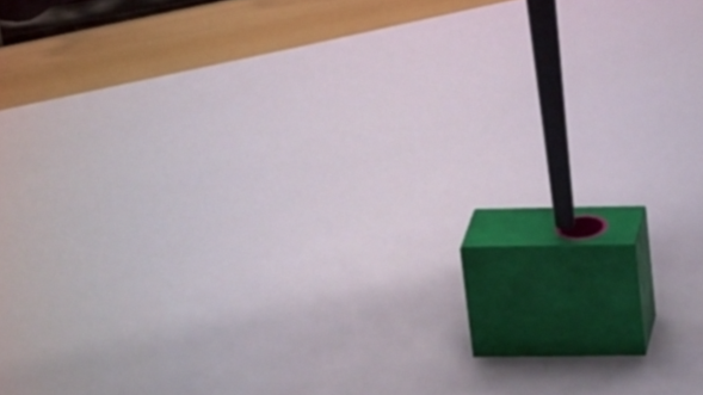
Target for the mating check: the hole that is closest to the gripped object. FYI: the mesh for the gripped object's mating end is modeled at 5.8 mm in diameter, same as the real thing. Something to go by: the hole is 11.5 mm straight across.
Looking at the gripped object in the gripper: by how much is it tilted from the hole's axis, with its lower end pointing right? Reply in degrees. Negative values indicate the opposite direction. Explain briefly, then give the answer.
Lower end at (565, 227)
50 mm back along its center line: (546, 55)
If it were straight, that would be at (547, 54)
The difference has a component of 0.2 px left
At about 3.91 px/mm, that's 0.2 / 3.91 = 0.1 mm
Its top leans asin(0.1 / 50) = 0° that way
Answer: 0
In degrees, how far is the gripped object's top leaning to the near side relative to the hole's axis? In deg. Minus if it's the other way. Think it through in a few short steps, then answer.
If it were straight, the gripped object would be seen about 63° from end-on
It's seen about 62° from end-on
Its top leans 63 - 62 = 1° to the near side, so its lower end points to the far side
Answer: 1
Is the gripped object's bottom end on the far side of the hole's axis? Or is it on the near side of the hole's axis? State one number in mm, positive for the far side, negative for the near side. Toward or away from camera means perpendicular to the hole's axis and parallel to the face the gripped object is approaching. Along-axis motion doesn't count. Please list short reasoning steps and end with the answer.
Lower end at (565, 227), hole at (581, 227)
Gap along the axis ≈ 1.7 mm
Pushed straight in, it lands at (565, 233)
Its miss has a component of 4.2 px to the near side
Scale that way ≈ 1.73 px/mm
Offset = 4.2 / 1.73 = 2.4 mm
Answer: -2.4
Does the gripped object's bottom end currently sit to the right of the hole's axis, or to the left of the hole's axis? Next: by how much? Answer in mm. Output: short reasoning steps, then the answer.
Lower end at (565, 227), hole at (581, 227)
Gap along the axis ≈ 1.7 mm
Pushed straight in, it lands at (565, 233)
Its miss has a component of 16.1 px left
Scale that way ≈ 3.8 px/mm
Offset = 16.1 / 3.8 = 4.2 mm
Answer: left, 4.2 mm
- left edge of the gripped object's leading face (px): (555, 228)
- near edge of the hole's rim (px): (582, 237)
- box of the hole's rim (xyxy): [559, 217, 603, 237]
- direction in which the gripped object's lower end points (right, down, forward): [0.11, 0.88, 0.46]
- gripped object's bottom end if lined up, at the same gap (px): (580, 221)
